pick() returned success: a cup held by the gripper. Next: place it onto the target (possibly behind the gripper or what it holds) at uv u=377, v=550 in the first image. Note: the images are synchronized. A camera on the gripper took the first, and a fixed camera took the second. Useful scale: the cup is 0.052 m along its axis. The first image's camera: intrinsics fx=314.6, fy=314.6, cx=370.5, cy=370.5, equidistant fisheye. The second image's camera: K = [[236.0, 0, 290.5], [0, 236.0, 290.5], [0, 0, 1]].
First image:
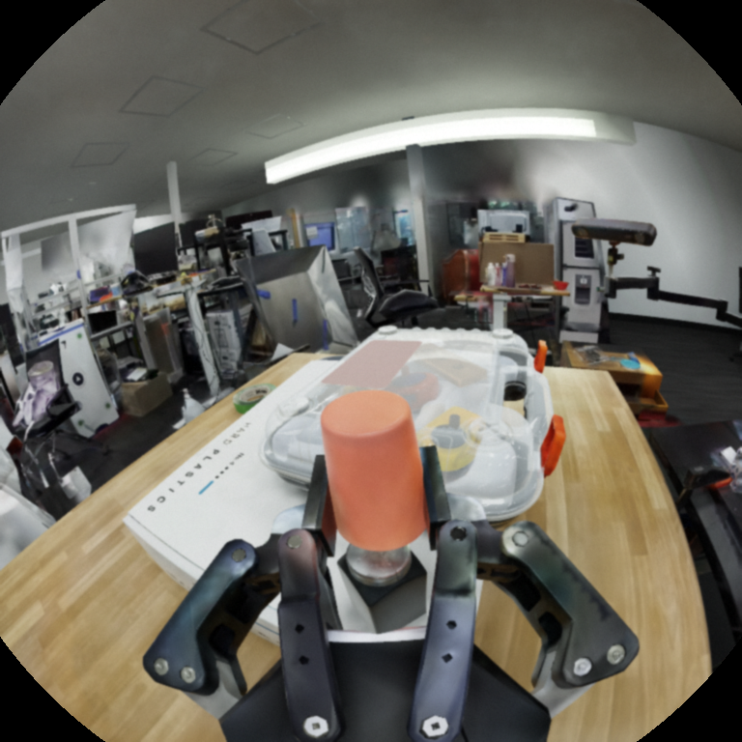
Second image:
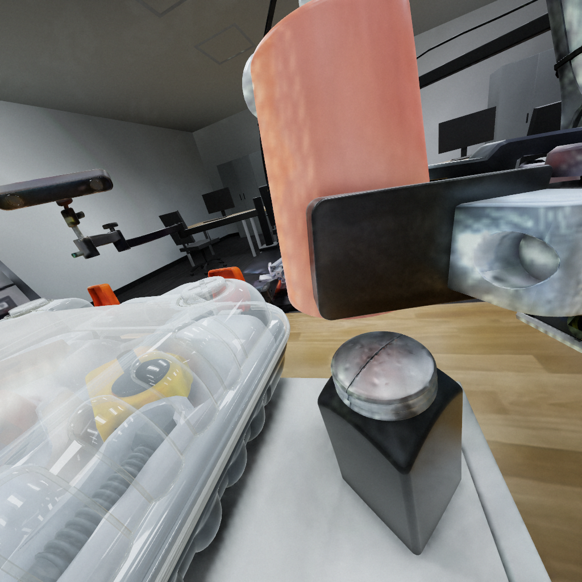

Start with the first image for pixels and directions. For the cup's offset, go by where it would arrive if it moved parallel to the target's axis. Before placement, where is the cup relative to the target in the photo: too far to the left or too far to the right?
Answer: It's too far to the right.
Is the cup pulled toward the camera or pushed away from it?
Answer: pushed
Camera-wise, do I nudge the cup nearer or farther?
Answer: nearer
